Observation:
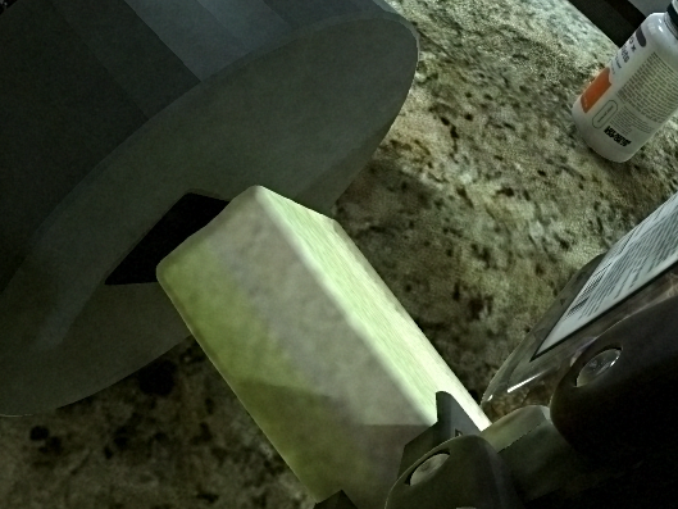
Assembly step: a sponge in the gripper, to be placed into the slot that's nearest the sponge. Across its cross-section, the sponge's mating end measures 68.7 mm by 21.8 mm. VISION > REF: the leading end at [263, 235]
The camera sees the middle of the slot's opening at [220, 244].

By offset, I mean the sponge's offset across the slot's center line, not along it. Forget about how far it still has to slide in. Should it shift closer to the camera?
No
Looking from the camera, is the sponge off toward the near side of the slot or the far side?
Near side
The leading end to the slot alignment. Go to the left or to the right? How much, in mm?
8 mm left
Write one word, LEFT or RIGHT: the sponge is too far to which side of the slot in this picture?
RIGHT
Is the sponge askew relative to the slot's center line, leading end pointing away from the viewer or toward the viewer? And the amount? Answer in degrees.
1.0° toward
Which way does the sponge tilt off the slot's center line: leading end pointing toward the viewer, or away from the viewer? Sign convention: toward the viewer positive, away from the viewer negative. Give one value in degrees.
1.0
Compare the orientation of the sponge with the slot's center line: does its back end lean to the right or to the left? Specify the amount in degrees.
6.4° left
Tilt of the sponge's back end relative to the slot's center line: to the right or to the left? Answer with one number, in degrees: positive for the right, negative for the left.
-6.4
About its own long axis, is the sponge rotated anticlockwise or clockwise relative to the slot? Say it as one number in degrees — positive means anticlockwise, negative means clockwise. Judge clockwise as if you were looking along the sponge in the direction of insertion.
-1.6
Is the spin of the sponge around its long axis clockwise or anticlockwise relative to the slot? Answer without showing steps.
clockwise
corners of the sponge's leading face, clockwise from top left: [145, 265], [252, 177], [334, 216], [269, 267]
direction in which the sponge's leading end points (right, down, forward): [-0.59, -0.77, 0.25]
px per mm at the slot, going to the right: 4.6
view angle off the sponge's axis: 77.3°
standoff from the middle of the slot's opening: 7 mm
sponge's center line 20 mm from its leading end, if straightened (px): [330, 309]
